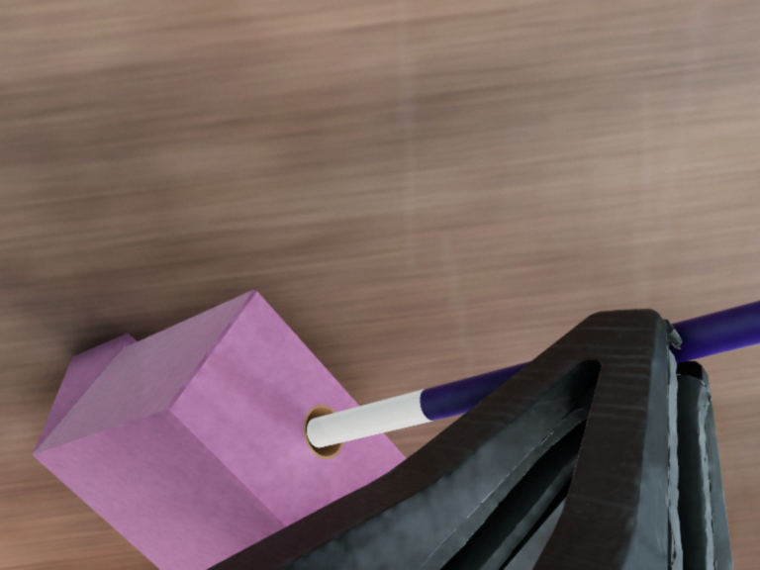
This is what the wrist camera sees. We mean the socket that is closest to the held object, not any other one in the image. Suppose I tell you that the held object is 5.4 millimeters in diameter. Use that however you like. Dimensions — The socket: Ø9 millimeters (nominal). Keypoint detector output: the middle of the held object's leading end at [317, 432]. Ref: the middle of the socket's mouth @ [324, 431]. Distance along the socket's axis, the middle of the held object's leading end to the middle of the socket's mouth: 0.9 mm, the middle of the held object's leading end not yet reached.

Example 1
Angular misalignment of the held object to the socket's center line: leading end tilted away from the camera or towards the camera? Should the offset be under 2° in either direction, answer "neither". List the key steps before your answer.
Leading end at [317, 432]
50 mm back along its center line: [557, 372]
If it were straight, that would be at [545, 374]
The difference has a component of 12.8 px away from the camera
At about 3.59 px/mm, that's 12.8 / 3.59 = 3.6 mm
Its rear end leans asin(3.6 / 50) = 4° that way, so its leading end points towards the camera
So: towards
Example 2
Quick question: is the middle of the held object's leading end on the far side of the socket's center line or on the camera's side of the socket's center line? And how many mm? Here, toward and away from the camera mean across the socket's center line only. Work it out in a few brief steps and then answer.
Leading end at [317, 432], socket at [324, 431]
Gap along the axis ≈ 0.9 mm
Pushed straight in, it lands at [314, 433]
Its miss has a component of 10.3 px towards the camera
Scale that way ≈ 3.99 px/mm
Offset = 10.3 / 3.99 = 2.6 mm
So: 2.6 mm to the camera's side
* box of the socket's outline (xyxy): [305, 407, 342, 456]
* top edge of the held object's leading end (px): [313, 418]
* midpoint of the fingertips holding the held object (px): [645, 351]
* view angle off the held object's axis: 47°
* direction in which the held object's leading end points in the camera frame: [-0.76, 0.28, 0.59]
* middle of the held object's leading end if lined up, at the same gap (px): [327, 430]
